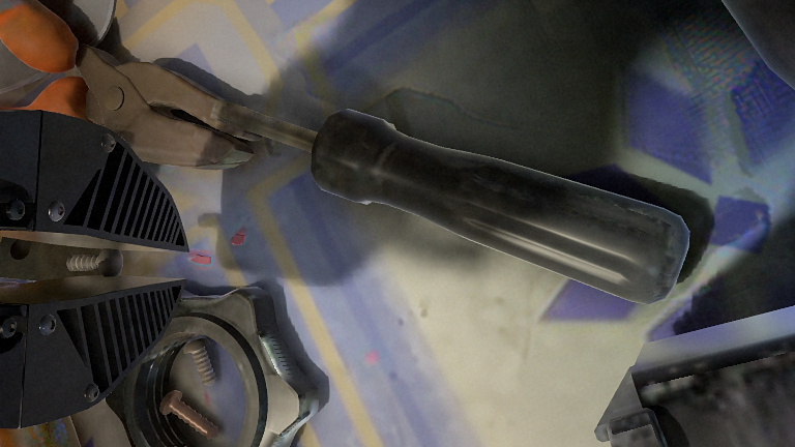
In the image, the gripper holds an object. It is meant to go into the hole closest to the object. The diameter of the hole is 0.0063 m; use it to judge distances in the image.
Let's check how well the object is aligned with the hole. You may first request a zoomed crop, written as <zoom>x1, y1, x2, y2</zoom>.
<zoom>0, 160, 180, 340</zoom>
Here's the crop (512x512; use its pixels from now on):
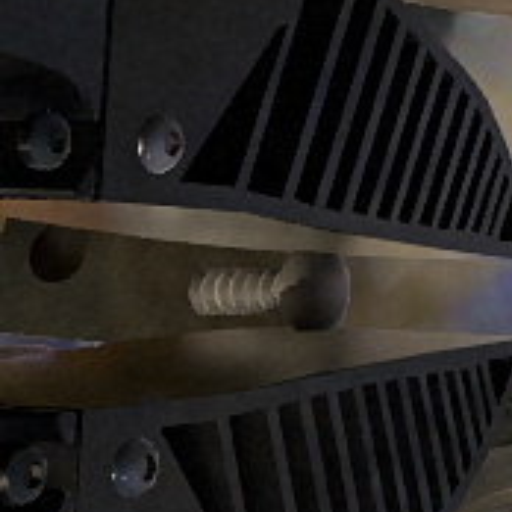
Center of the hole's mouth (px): [58, 252]
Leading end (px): [189, 292]
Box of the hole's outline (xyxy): [29, 222, 86, 283]
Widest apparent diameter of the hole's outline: 65 px
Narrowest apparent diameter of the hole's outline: 52 px
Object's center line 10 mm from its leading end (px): [277, 290]
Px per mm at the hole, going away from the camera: 8.6
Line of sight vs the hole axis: 40°
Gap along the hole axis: 19.2 mm
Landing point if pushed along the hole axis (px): [51, 249]
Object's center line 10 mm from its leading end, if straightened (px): [265, 315]

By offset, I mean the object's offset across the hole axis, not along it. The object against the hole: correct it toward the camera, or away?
away

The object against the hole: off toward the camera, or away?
toward the camera

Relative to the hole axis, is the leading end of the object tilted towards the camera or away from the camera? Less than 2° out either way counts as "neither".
Towards

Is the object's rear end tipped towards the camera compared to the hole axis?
No

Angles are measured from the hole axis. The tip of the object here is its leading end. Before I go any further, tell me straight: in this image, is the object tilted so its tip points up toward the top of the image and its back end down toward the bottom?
No
